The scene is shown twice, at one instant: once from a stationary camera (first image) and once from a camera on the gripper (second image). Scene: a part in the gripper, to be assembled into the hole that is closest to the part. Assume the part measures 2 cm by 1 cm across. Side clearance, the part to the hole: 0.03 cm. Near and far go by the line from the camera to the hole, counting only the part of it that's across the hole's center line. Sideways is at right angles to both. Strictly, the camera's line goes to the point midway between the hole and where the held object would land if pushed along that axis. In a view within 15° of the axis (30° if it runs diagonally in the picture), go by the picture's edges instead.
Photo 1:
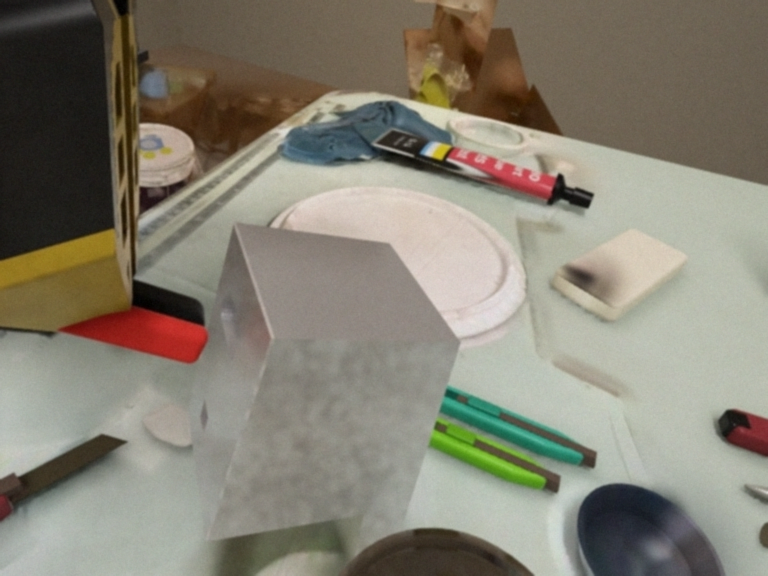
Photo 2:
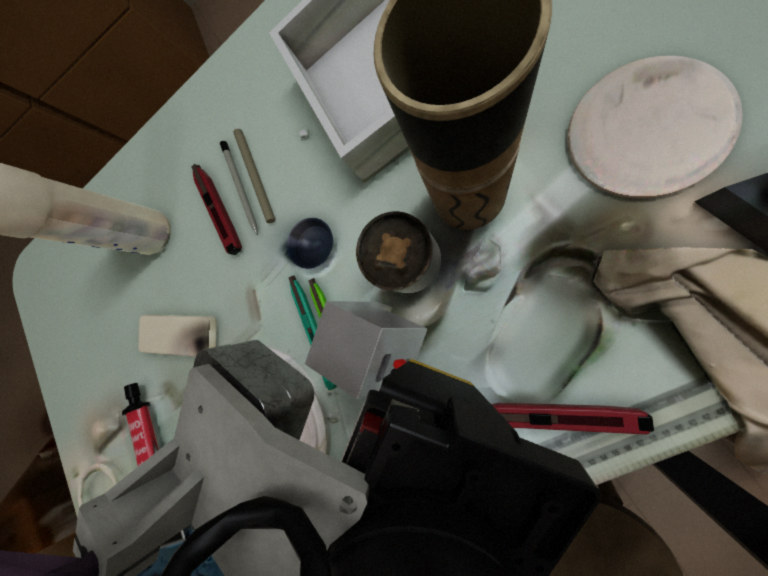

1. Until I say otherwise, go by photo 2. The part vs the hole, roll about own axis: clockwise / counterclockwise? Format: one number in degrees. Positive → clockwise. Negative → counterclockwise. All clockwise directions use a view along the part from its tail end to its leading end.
-6
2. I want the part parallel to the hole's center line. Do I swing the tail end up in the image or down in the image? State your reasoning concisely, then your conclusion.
Leading end at (393, 370)
10 mm back along its center line: (403, 379)
If it were straight, that would be at (406, 377)
The difference has a component of 3.1 px down in the image
At about 1.57 px/mm, that's 3.1 / 1.57 = 2.0 mm
Its tail end leans asin(2.0 / 10) = 12° that way, so its leading end points up in the image
Answer: up
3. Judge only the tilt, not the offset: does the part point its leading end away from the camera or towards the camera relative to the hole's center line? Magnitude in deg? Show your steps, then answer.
If it were straight, the part would be seen about 67° from end-on
It's seen about 58° from end-on
Its tail end leans 67 - 58 = 9° towards the camera, so its leading end points away from the camera
Answer: 9° away
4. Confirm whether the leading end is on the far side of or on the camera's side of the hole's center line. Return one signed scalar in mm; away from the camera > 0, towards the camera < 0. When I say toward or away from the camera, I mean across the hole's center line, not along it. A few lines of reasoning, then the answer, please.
Photo 2: leading end at (393, 370), hole at (383, 368)
Photo 1: leading end at (202, 332), hole at (229, 322)
Let g be the gap along the axis, d the offset away from photo 2's camera, and s the offset downward in photo 2
s ≈ -2.3 mm
In photo 2 it looks 6.8 mm out along the axis: 0.91 g + 0.42 d = 6.8
In photo 1 it looks 3.0 mm across the axis (down is positive): 0.52 d - 0.85 s = 3.0
Solving: g = 6.5 mm, d = 2.0 mm
Answer: +2.0
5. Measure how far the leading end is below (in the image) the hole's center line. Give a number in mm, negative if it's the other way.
-2.3
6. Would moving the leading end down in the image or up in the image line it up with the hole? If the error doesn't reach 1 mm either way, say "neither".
down
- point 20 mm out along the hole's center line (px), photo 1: (147, 319)
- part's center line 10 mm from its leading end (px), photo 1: (163, 321)
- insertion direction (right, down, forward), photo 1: [0.86, 0.07, 0.51]
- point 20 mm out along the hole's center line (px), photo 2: (407, 382)
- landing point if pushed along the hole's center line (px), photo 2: (385, 365)
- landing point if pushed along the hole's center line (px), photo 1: (228, 333)
